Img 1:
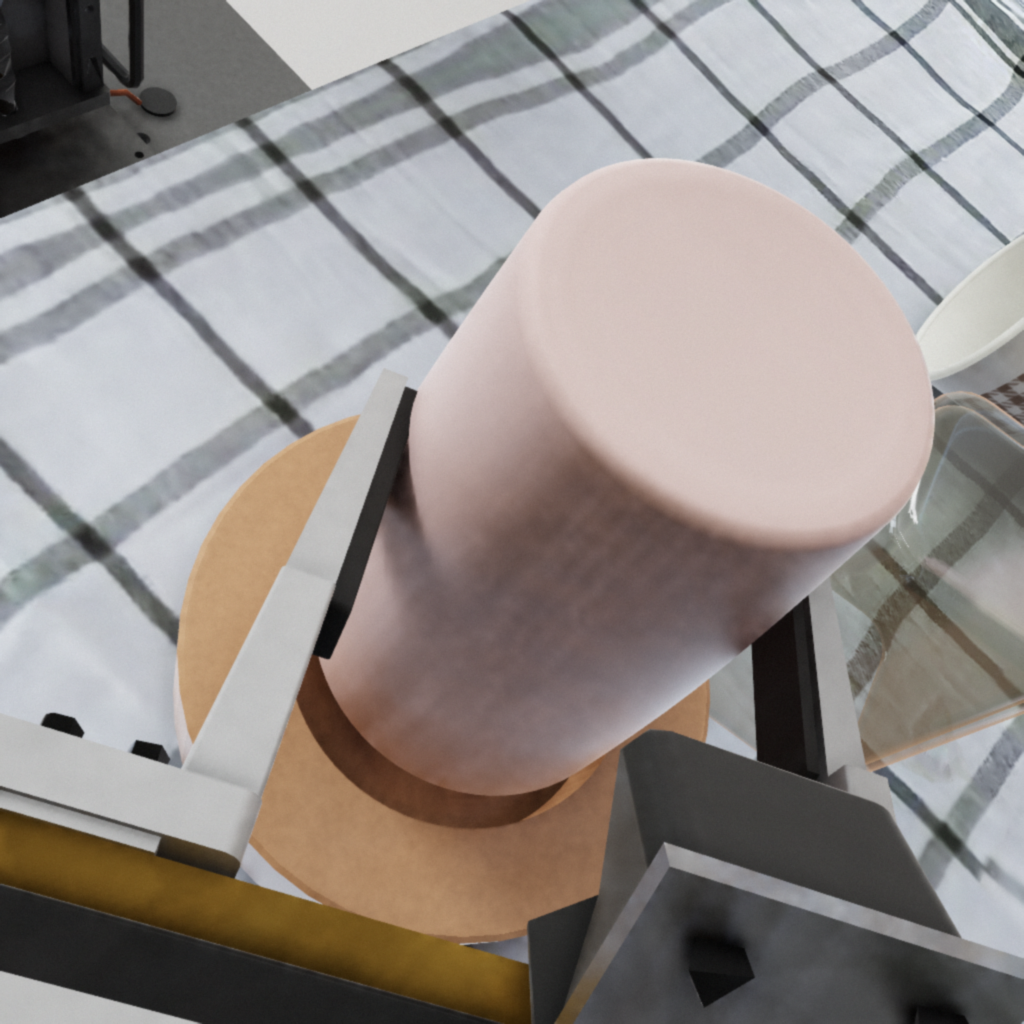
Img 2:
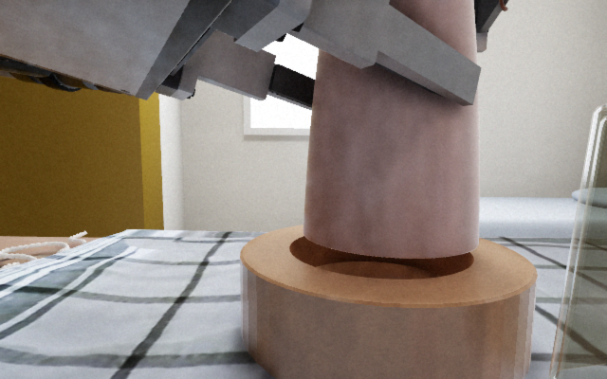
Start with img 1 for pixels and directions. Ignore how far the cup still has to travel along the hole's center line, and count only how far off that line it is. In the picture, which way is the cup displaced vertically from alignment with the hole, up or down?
Up
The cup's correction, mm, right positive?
-2.2 mm
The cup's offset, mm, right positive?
2.2 mm
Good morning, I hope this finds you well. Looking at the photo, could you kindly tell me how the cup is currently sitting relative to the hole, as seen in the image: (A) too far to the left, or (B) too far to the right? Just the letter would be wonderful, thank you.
B
